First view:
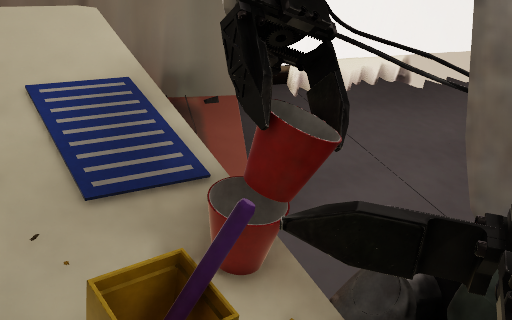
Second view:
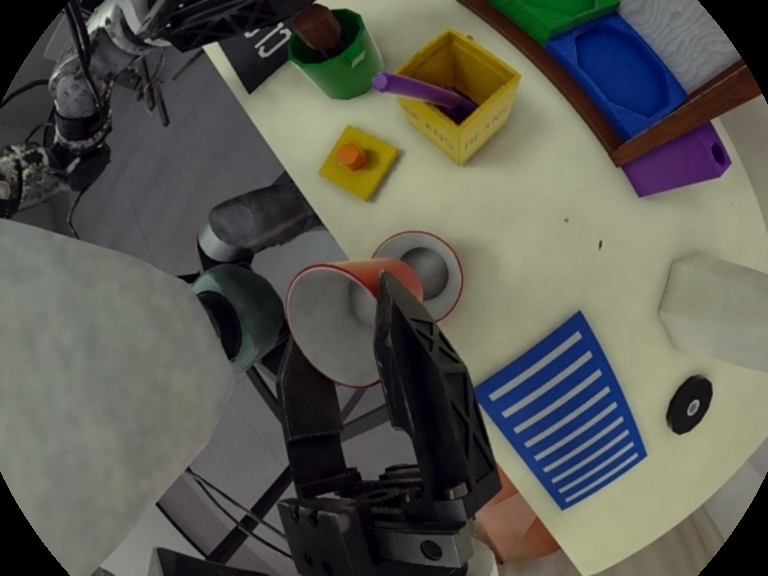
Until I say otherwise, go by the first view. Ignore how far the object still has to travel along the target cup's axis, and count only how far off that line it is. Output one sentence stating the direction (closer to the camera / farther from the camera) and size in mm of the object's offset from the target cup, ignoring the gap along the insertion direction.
The object is 4 mm farther from the camera.
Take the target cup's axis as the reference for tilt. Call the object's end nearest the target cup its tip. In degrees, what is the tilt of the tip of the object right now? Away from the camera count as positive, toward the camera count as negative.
-12°
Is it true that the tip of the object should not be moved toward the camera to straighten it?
Yes
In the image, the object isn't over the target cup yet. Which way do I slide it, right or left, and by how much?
Left, 10 mm
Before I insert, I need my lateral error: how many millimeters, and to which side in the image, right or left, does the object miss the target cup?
10 mm, right
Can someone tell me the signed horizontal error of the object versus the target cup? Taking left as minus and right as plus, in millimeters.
+10 mm
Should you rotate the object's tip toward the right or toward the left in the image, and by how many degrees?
Toward the right, 15°
